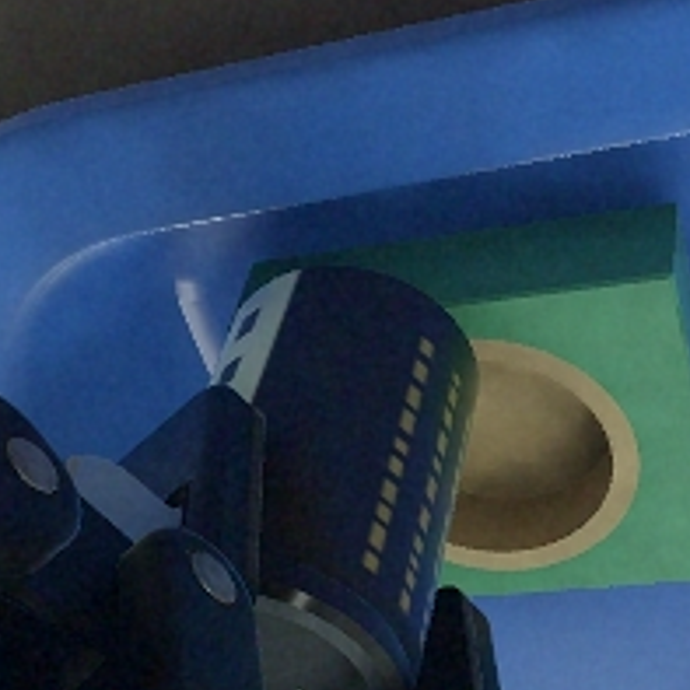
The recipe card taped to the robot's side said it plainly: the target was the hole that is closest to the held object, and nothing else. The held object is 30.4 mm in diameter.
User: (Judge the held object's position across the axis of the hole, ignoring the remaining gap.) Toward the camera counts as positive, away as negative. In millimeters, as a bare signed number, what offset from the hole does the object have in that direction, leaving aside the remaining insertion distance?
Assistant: 15.8
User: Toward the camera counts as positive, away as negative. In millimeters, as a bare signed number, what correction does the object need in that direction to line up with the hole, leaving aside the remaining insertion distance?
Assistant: -15.8
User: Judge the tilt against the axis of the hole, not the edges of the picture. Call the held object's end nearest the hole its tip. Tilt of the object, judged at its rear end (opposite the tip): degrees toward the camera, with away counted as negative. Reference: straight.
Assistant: -1.5°
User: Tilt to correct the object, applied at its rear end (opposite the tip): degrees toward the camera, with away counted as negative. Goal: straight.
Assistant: 1.5°
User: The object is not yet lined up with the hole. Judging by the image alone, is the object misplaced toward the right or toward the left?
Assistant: Toward the left
